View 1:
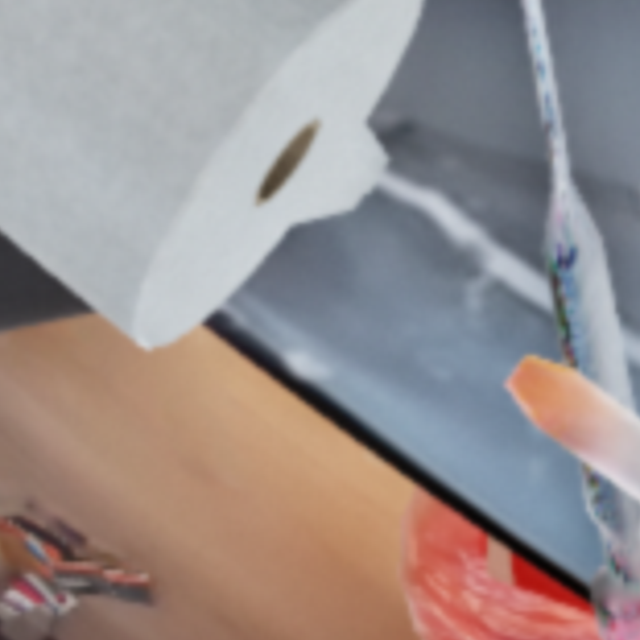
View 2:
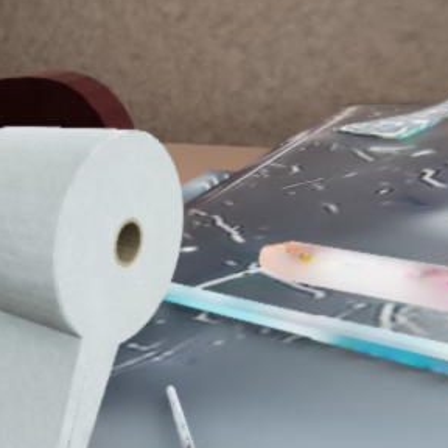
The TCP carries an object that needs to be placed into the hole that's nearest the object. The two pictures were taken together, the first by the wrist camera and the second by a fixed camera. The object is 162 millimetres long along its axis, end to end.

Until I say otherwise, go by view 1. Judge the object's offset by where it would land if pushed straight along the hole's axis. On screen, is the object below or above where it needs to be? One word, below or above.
below
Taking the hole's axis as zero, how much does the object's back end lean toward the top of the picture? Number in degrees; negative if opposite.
-1
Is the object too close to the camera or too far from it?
Too close
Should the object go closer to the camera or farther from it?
Farther
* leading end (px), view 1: (516, 369)
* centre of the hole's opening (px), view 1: (287, 163)
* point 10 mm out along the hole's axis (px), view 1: (358, 215)
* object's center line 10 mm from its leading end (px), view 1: (590, 423)
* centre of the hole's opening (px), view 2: (128, 243)
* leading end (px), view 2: (263, 256)
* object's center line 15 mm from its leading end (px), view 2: (344, 270)
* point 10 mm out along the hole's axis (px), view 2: (164, 249)
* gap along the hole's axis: 34.0 mm
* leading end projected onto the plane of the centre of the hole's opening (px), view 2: (123, 231)
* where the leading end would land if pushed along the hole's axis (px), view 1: (266, 186)
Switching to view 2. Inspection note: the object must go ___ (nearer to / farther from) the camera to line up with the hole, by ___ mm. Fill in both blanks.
Farther from, 3.0 mm
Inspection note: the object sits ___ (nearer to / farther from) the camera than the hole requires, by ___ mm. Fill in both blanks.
Nearer to, 3.0 mm
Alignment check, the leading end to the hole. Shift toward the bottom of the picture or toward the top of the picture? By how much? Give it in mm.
2.4 mm down
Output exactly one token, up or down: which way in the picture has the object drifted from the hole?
up
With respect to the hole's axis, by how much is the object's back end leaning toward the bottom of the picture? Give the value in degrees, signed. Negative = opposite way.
0
